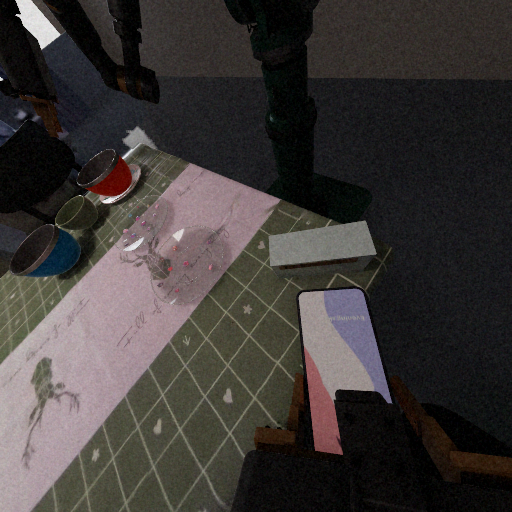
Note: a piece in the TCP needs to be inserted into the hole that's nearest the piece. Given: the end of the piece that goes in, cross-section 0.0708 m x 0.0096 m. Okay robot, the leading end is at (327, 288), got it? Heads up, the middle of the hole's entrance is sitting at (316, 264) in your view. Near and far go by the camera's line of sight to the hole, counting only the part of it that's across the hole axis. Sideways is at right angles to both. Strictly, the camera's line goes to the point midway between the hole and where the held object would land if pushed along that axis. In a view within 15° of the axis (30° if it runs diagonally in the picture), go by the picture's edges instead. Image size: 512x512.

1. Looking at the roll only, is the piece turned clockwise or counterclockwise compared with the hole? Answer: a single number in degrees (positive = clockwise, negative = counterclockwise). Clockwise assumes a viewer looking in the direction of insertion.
-1
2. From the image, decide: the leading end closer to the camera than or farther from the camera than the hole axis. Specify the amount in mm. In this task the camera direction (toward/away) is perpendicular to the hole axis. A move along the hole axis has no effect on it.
Unclear from this view: somewhere between 1 mm farther and 15 mm farther. I'd look again from closer, or from another side.
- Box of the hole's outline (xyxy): [284, 258, 351, 269]
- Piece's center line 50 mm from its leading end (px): (336, 338)
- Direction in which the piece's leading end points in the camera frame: [-0.01, -0.92, 0.40]
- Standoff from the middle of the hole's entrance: 27 mm
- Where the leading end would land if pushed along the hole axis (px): (323, 265)
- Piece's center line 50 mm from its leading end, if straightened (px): (336, 338)
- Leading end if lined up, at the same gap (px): (320, 287)
